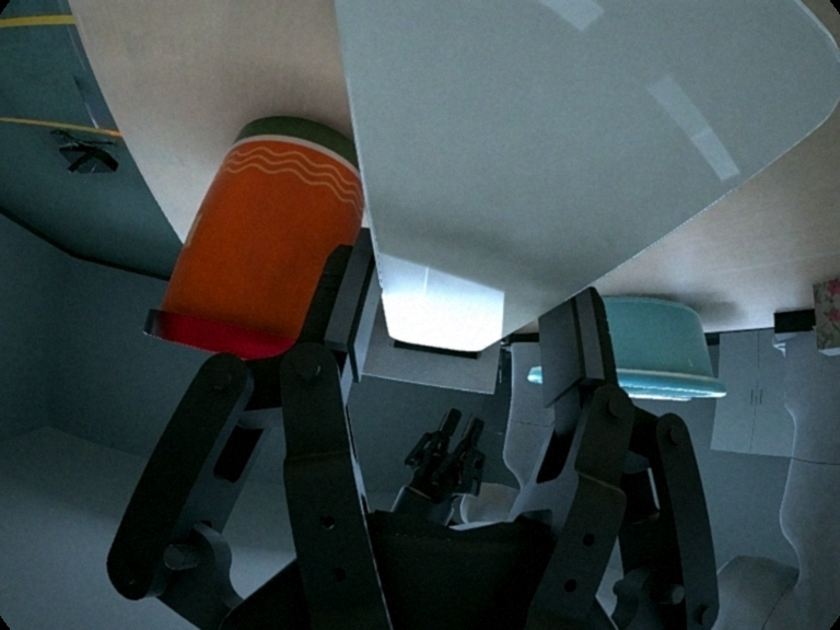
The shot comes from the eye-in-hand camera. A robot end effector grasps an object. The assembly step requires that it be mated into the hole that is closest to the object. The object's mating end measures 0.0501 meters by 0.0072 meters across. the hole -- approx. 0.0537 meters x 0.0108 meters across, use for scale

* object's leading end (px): [435, 340]
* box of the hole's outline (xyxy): [386, 327, 483, 360]
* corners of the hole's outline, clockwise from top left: [389, 327], [483, 341], [480, 360], [386, 346]
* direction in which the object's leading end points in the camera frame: [-0.05, 0.22, 0.97]
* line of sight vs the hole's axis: 6 degrees
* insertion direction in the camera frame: [0.07, 0.19, 0.98]
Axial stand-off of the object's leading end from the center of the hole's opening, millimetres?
Unclear from nearly end-on: roughly 0 to 16 mm. A side view would help.
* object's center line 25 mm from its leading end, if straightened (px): [434, 333]
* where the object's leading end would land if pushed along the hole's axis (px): [435, 340]
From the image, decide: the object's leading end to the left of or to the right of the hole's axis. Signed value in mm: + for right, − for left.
0.5
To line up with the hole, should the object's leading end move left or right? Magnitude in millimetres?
0.5 mm left
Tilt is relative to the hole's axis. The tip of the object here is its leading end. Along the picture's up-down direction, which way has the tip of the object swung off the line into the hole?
Downward
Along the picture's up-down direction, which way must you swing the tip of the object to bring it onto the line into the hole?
Upward
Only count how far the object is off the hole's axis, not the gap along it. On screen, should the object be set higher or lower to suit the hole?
lower
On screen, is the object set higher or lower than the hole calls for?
higher
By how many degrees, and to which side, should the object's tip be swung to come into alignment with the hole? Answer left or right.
7 degrees, right
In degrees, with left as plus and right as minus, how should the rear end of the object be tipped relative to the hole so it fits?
+7°
